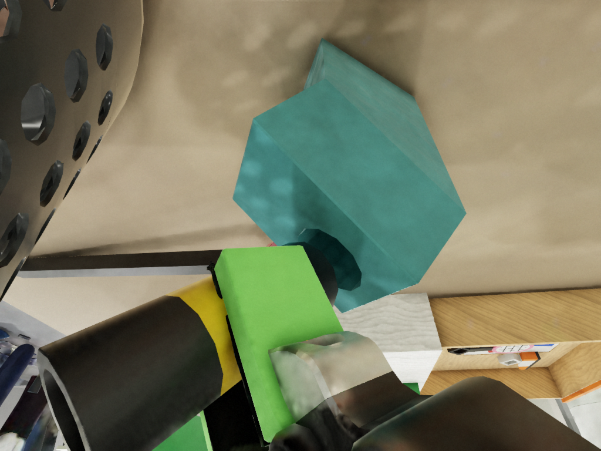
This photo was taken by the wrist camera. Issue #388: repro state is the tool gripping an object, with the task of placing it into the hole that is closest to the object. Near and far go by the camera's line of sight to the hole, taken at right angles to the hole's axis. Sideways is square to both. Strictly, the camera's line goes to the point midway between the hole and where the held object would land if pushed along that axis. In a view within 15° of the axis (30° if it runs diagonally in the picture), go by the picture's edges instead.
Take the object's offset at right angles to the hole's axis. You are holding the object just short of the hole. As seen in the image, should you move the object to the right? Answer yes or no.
Yes

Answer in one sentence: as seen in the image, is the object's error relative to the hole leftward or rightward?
Its error is leftward.

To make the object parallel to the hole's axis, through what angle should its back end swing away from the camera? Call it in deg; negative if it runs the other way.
22

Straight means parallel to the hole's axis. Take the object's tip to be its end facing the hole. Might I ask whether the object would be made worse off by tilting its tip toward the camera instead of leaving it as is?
No

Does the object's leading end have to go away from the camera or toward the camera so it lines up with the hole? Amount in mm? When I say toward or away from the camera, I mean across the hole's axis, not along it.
Toward, 4.7 mm

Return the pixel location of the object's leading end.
(305, 278)

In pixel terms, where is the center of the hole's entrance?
(327, 260)

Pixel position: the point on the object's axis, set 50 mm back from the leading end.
(170, 358)

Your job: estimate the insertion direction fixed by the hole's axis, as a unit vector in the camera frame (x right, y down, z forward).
[0.65, -0.57, 0.51]

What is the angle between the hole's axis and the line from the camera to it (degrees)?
60 degrees

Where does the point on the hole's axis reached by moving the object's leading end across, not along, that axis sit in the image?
(312, 277)

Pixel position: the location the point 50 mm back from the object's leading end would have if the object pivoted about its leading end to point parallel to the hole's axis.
(183, 403)

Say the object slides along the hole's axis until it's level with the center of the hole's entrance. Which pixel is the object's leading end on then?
(320, 262)
